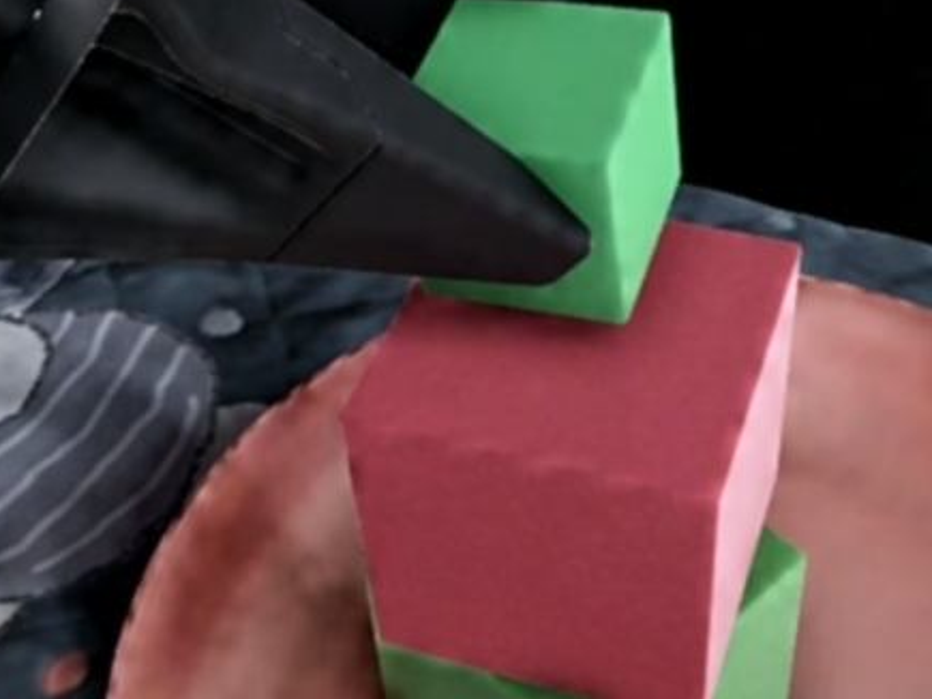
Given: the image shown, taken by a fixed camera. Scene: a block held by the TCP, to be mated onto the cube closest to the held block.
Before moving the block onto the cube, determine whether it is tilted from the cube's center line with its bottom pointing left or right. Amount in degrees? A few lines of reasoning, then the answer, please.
Bottom at [554, 233]
20 mm back along its center line: [536, 124]
If it were straight, that would be at [549, 113]
The difference has a component of 13.5 px left
At about 7.78 px/mm, that's 13.5 / 7.78 = 1.7 mm
Its back end leans asin(1.7 / 20) = 5° that way, so its bottom points right
So: right, 5°
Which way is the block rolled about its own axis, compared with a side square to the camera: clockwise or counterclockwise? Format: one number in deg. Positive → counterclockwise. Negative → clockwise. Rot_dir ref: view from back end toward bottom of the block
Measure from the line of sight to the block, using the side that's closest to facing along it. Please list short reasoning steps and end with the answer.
Across its bottom, its midline runs from [457, 219] to [655, 248]
Square to the camera, that would run from [451, 250] to [657, 216]
So it's rolled about 24° clockwise
So: -24
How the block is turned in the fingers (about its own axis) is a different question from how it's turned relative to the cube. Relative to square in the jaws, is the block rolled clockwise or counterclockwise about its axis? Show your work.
Across its bottom, its midline runs from [457, 219] to [655, 248]
Square in the fingers, that would run from [453, 231] to [658, 236]
So it's rolled about 9° clockwise
So: clockwise
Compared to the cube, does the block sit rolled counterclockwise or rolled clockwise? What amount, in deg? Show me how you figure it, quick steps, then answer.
Across its bottom, its midline runs from [457, 219] to [655, 248]
Matched to the cube, that would run from [457, 219] to [655, 248]
So it's rolled about 0°
So: 0°
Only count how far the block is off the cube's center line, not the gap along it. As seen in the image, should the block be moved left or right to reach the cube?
Right
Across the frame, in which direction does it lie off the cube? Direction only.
left
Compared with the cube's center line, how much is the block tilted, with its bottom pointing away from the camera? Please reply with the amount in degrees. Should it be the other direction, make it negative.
6
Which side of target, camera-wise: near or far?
Far.
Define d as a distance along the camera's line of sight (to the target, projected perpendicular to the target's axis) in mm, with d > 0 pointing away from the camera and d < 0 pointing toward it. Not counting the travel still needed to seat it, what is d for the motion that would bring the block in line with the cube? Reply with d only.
-12.8
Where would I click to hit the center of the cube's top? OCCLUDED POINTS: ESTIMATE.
[580, 323]
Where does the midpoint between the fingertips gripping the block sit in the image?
[587, 161]
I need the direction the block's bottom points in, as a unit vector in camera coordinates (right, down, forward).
[0.15, 0.65, 0.74]
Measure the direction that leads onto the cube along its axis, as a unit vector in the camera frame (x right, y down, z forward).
[0.06, 0.73, 0.68]
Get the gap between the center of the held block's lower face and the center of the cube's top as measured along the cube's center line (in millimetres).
5.1 mm
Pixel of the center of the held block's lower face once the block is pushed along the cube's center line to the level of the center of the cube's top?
[555, 261]
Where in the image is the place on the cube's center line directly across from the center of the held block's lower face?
[579, 295]
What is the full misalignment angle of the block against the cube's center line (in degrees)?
8°
